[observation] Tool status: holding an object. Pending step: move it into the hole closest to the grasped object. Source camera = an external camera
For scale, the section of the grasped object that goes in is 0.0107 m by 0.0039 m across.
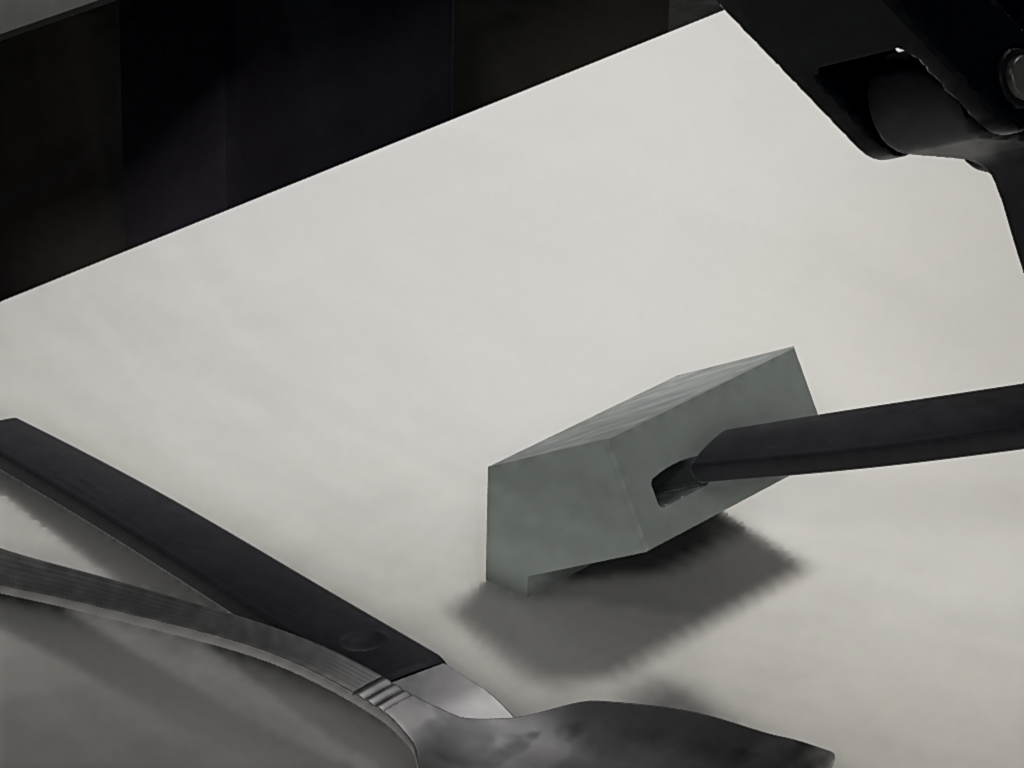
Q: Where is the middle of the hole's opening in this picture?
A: [679, 480]

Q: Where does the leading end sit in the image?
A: [706, 456]

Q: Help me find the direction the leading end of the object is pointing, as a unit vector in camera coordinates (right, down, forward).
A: [-0.65, 0.10, 0.76]

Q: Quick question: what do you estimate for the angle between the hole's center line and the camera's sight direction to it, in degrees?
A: 46 degrees

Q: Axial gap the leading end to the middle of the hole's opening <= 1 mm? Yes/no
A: No

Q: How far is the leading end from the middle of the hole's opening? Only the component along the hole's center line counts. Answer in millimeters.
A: 9.2 mm

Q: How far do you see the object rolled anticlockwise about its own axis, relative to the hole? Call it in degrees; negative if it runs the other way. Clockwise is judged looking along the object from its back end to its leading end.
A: 16

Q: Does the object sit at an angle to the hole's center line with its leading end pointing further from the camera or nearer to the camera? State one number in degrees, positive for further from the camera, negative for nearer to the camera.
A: 3

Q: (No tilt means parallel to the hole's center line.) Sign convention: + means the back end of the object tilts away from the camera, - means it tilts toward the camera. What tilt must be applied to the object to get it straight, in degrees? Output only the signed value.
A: +3

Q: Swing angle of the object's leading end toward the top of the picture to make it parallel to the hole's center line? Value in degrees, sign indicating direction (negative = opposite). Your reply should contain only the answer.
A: -4

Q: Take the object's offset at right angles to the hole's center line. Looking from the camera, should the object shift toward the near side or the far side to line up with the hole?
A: Far side

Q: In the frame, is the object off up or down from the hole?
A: up
